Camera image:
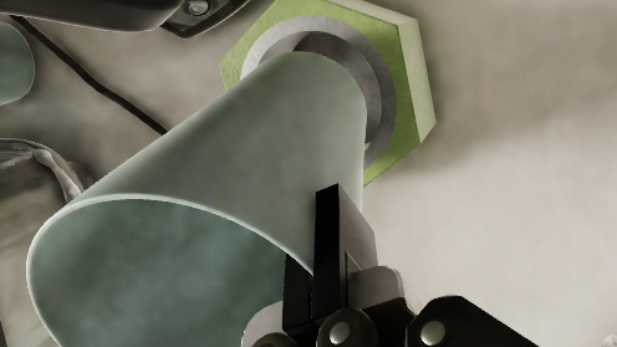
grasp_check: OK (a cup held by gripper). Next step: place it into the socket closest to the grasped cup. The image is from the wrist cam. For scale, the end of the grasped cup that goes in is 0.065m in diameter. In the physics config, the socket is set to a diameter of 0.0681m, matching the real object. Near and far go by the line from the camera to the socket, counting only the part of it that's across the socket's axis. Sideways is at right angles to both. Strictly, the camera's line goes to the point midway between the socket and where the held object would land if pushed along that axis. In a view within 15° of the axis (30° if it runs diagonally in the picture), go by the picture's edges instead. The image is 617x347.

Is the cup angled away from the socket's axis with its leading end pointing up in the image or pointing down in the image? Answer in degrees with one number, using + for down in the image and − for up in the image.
-17
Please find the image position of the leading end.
(306, 106)
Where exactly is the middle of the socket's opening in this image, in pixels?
(314, 101)
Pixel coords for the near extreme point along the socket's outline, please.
(373, 70)
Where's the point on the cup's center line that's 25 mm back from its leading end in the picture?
(292, 132)
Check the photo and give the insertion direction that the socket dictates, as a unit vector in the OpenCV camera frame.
[0.32, -0.25, 0.91]
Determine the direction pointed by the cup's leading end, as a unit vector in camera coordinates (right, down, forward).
[0.16, -0.49, 0.85]
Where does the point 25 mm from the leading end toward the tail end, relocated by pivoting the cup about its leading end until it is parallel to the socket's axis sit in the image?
(283, 118)
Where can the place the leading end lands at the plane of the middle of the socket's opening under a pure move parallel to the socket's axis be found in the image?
(314, 102)
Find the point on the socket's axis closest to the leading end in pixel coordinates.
(306, 105)
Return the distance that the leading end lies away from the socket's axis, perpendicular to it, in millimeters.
0.4
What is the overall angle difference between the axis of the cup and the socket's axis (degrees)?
17
